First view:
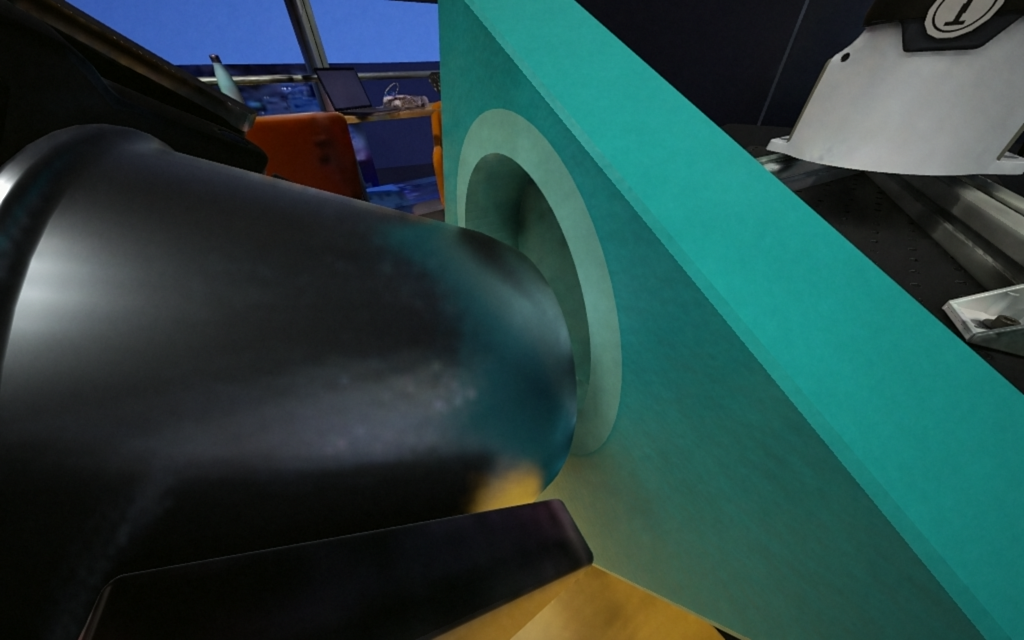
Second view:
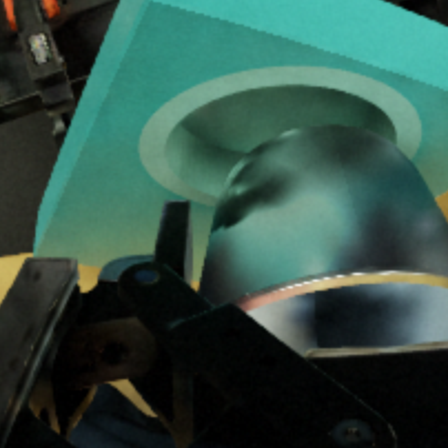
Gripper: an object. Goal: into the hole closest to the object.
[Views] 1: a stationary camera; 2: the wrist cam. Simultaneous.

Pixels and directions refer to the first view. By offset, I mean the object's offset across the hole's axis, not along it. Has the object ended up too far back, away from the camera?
No
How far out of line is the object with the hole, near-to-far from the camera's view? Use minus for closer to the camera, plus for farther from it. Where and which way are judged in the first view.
-1.4 mm
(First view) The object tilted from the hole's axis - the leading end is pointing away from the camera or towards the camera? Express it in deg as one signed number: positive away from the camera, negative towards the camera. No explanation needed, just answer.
+11
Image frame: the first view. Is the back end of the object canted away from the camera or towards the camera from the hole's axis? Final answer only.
Towards
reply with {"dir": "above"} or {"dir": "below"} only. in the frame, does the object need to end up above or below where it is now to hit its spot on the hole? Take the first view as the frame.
{"dir": "above"}
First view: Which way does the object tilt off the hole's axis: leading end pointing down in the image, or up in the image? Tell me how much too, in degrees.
11° down
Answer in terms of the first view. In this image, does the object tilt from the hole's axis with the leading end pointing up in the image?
No
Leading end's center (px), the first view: (503, 362)
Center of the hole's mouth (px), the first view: (509, 297)
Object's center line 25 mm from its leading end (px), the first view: (397, 379)
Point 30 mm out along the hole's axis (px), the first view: (391, 332)
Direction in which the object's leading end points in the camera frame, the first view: [0.87, -0.07, 0.49]
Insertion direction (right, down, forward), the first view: [0.90, -0.29, 0.33]
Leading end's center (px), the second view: (317, 192)
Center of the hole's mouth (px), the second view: (281, 154)
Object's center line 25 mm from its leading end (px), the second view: (328, 261)
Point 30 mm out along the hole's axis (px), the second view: (287, 252)
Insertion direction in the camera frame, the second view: [0.02, -0.87, 0.50]
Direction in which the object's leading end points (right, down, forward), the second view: [0.03, -0.70, 0.71]
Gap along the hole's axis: 7.4 mm
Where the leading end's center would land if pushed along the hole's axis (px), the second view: (315, 170)
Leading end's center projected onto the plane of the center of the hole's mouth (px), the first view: (530, 353)
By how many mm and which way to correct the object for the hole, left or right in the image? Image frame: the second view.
9.7 mm left
